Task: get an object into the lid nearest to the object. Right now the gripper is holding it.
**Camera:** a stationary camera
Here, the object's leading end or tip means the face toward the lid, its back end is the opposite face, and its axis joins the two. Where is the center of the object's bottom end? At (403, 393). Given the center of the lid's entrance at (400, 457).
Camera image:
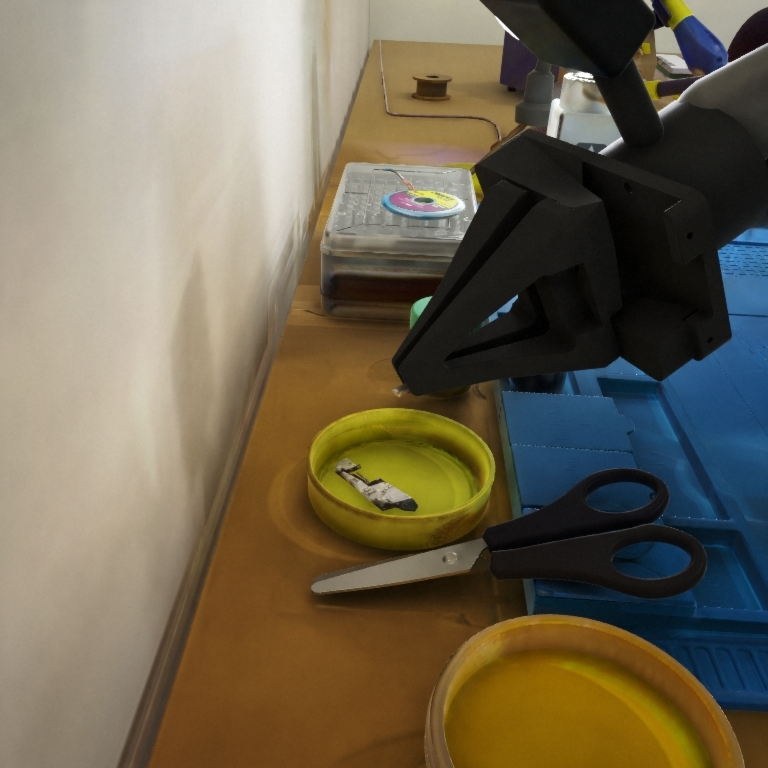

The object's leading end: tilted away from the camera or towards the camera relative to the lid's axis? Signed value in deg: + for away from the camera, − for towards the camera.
-1

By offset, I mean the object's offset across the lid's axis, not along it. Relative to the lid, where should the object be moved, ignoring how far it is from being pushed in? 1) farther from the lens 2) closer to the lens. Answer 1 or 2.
1

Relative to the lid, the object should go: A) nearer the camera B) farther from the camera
B
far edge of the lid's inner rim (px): (403, 410)
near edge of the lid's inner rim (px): (397, 515)
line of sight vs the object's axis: 60°
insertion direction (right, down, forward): [-0.04, 0.86, 0.50]
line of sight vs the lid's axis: 55°
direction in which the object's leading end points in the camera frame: [-0.05, 0.87, 0.49]
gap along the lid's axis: 30 mm
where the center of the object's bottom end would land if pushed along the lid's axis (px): (399, 459)
